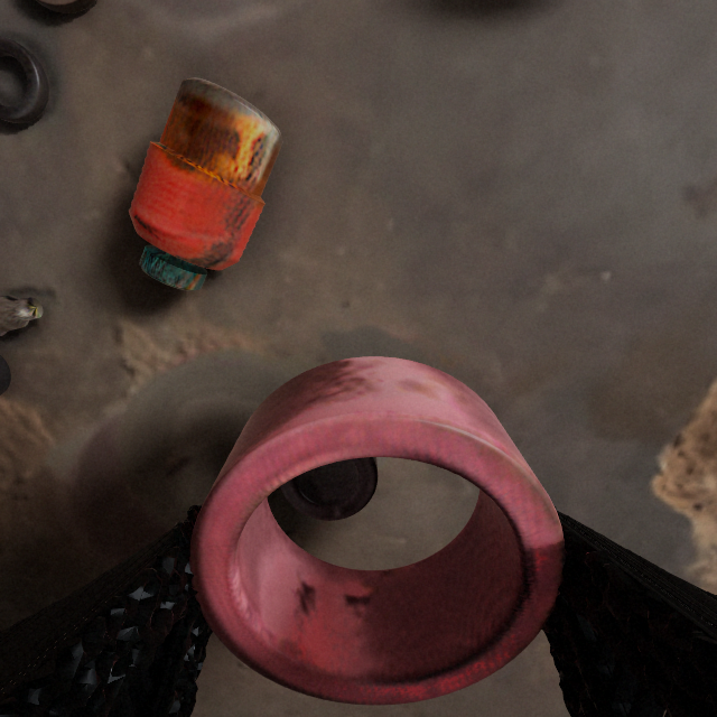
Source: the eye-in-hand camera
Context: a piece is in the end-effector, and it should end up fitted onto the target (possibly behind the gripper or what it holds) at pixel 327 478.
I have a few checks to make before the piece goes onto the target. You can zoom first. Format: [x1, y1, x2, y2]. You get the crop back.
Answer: [170, 280, 570, 680]
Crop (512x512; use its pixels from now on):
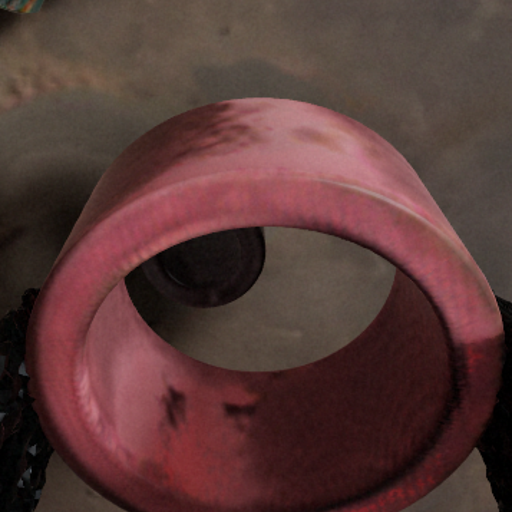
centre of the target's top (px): [201, 254]
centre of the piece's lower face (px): [258, 263]
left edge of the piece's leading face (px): [80, 255]
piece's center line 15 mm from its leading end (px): [261, 318]
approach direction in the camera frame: [0.01, -0.25, 0.97]
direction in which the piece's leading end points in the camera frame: [0.00, -0.33, 0.94]
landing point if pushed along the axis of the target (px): [257, 239]
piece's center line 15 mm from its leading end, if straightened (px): [261, 312]

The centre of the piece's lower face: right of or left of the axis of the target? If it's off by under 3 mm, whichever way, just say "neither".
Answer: right

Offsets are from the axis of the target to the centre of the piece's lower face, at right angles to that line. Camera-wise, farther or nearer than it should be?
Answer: Nearer

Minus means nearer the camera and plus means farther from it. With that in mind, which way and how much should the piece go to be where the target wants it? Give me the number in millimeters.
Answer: +4.2 mm

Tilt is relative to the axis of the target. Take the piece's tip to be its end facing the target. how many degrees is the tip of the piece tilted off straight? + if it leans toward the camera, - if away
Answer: +5°
